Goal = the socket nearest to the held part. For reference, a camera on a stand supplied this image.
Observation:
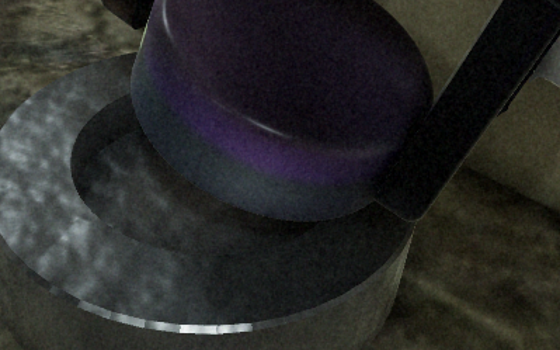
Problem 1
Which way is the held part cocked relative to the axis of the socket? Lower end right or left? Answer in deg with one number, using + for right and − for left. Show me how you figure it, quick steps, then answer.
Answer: Lower end at [270, 109]
10 mm back along its center line: [294, 57]
If it were straight, that would be at [277, 49]
The difference has a component of 17.5 px right
At about 7.42 px/mm, that's 17.5 / 7.42 = 2.4 mm
Its tail end leans asin(2.4 / 10) = 14° that way, so its lower end points left
So: -14

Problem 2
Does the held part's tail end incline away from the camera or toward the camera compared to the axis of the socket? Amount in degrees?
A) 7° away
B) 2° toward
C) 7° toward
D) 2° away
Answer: C

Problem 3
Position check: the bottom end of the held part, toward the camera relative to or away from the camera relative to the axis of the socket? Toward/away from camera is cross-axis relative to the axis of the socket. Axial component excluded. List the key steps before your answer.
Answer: Lower end at [270, 109], socket at [213, 154]
Gap along the axis ≈ 12.0 mm
Pushed straight in, it lands at [261, 173]
Its miss has a component of 15.0 px toward the camera
Scale that way ≈ 4.26 px/mm
Offset = 15.0 / 4.26 = 3.5 mm
So: Toward

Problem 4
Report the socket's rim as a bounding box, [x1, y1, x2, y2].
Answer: [70, 79, 346, 254]

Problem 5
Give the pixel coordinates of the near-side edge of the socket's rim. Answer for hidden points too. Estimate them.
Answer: [198, 254]

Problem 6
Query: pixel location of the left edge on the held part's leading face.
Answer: [131, 69]

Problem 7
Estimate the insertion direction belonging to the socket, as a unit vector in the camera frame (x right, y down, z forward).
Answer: [-0.16, 0.84, 0.51]

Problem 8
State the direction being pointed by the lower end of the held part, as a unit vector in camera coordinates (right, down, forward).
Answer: [-0.39, 0.73, 0.57]

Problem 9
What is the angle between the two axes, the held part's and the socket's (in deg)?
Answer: 15°
